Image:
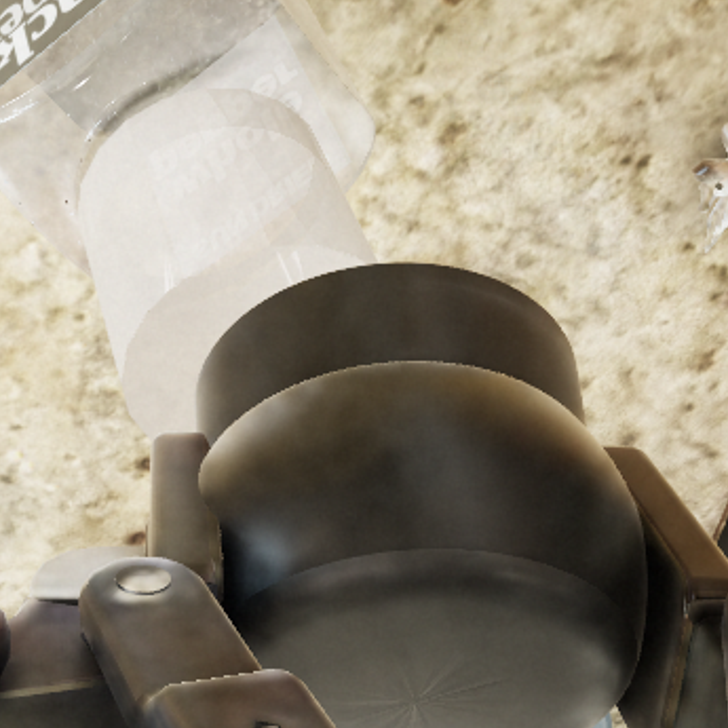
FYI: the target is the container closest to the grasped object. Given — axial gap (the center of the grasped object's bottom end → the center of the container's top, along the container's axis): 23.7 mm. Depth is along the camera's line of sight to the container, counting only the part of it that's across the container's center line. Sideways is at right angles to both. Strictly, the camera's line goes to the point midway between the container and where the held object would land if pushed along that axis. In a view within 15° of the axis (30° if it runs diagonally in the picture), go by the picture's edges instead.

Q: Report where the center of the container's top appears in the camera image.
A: (264, 362)
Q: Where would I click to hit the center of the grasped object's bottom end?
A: (382, 400)
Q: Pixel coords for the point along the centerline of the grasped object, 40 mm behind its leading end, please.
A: (412, 674)
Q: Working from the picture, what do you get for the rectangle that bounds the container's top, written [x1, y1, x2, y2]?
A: [121, 244, 404, 465]
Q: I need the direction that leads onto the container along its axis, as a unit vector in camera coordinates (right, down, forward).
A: [-0.18, -0.69, 0.70]
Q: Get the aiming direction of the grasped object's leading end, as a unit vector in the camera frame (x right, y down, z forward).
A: [0.03, -0.76, 0.65]
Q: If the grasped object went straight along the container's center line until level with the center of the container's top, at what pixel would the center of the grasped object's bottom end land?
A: (330, 286)
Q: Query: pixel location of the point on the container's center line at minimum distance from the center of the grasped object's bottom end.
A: (308, 479)
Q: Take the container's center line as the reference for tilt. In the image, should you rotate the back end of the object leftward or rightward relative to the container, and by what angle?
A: Rightward, 13°
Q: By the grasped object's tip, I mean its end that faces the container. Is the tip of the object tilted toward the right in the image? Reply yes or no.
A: yes
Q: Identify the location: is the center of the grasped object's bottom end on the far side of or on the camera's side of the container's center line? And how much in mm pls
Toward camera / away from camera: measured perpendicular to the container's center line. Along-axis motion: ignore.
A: camera's side, 9 mm
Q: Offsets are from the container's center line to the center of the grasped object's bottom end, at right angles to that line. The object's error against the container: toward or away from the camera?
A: Toward
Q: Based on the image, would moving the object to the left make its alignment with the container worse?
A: No
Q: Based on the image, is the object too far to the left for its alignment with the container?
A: No
